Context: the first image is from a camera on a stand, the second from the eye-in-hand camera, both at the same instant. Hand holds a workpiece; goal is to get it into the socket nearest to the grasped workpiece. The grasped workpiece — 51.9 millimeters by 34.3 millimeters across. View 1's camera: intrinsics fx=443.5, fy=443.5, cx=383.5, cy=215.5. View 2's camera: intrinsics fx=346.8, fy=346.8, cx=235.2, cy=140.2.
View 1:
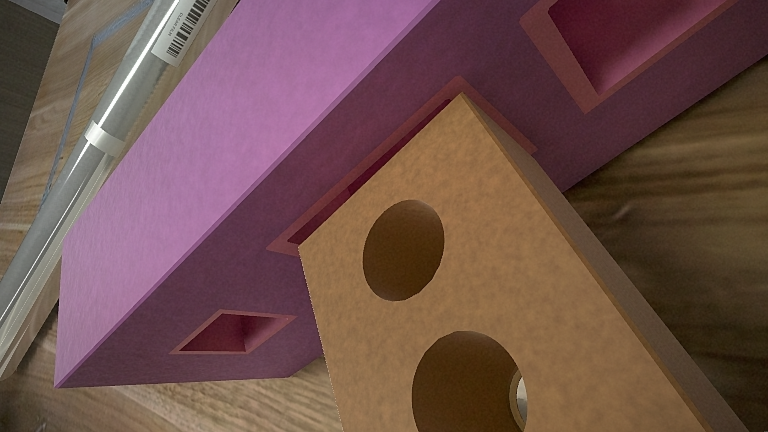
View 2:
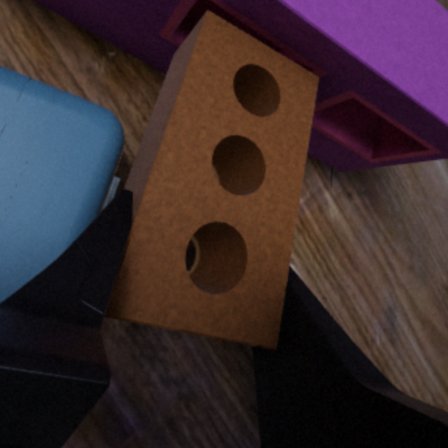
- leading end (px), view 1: [417, 202]
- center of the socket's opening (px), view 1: [404, 198]
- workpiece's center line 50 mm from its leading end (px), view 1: [518, 406]
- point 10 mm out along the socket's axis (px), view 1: [418, 229]
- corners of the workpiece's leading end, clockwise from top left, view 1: [296, 246], [460, 89], [534, 159], [388, 276]
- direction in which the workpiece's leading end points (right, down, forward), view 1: [-0.31, -0.73, 0.61]
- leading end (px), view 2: [244, 65]
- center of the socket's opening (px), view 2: [239, 53]
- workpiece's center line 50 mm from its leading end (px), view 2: [215, 176]
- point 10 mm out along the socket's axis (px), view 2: [231, 72]
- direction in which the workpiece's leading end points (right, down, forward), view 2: [0.22, -0.89, 0.40]
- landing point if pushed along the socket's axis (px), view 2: [248, 56]
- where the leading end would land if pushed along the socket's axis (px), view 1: [410, 187]

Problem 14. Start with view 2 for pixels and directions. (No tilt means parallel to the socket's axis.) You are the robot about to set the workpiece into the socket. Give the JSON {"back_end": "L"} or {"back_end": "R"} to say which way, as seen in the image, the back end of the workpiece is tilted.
{"back_end": "R"}

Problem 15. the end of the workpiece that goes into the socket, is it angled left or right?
left

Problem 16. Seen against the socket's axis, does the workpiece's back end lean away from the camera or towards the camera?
towards

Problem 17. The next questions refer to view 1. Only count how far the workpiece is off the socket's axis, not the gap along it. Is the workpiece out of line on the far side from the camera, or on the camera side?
On the camera side, 3.1 mm.

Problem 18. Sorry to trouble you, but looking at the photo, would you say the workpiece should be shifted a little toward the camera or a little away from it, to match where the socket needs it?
away
